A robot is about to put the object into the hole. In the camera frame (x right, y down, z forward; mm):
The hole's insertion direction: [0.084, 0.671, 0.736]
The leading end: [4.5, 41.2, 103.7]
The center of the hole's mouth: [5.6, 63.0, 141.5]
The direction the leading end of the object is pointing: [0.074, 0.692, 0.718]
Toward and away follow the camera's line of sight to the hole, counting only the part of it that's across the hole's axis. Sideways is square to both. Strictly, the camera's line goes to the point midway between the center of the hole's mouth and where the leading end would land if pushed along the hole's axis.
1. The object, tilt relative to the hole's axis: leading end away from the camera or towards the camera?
towards
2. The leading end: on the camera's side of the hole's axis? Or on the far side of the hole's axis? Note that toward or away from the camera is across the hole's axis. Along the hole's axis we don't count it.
camera's side
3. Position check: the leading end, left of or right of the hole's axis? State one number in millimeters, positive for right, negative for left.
1.3
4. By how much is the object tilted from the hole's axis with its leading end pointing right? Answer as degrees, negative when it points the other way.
-0.8
